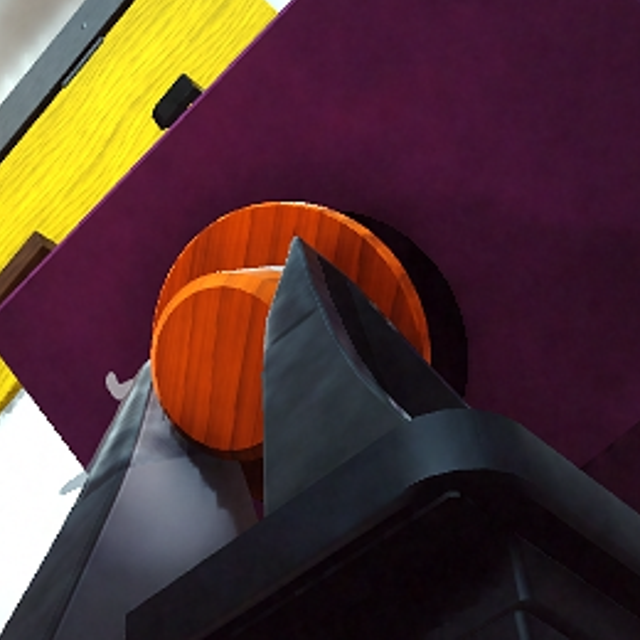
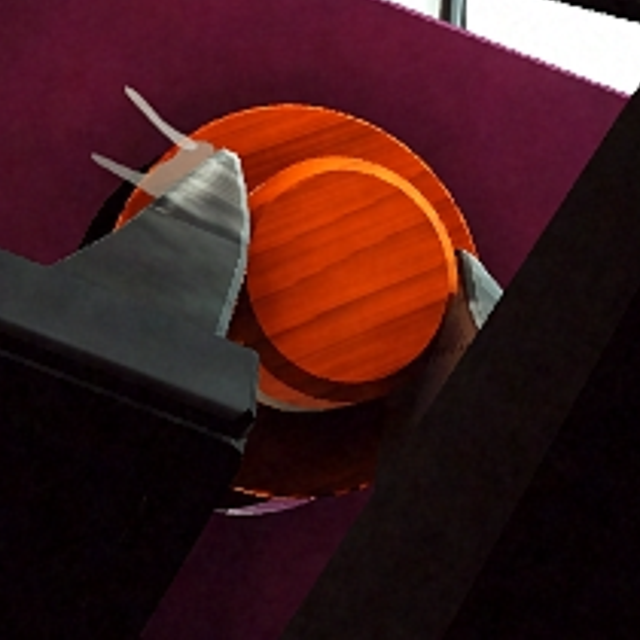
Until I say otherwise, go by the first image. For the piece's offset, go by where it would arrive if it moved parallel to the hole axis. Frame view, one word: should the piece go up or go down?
down
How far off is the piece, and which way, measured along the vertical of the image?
1.5 mm toward the top
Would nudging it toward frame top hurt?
Yes
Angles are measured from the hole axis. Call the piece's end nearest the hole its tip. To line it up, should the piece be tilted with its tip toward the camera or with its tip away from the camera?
Tilt it 4.7° with its tip away from the camera.
